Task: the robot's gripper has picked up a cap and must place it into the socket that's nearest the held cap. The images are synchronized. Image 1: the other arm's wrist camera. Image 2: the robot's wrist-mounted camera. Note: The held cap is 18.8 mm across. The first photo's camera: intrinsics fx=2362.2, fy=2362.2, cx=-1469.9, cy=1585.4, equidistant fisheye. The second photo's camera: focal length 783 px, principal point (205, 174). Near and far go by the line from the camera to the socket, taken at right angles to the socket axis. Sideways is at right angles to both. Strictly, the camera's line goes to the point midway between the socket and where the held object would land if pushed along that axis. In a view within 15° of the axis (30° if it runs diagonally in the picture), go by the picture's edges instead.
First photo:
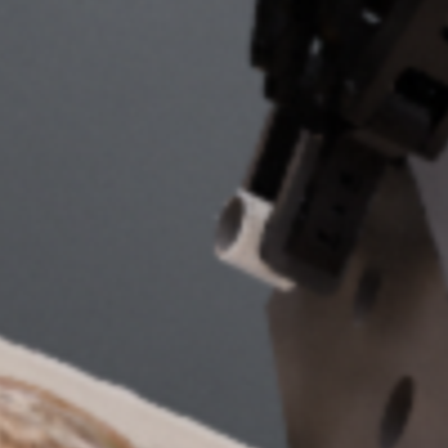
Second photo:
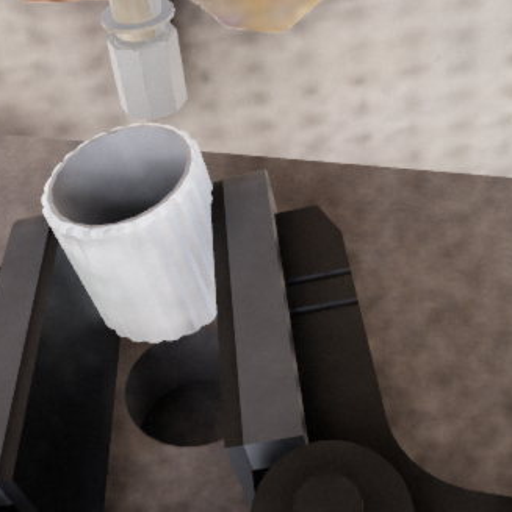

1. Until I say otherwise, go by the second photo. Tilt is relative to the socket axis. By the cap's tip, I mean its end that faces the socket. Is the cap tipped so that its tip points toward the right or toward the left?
Its tip points toward the right.
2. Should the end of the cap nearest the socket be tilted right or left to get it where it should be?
left
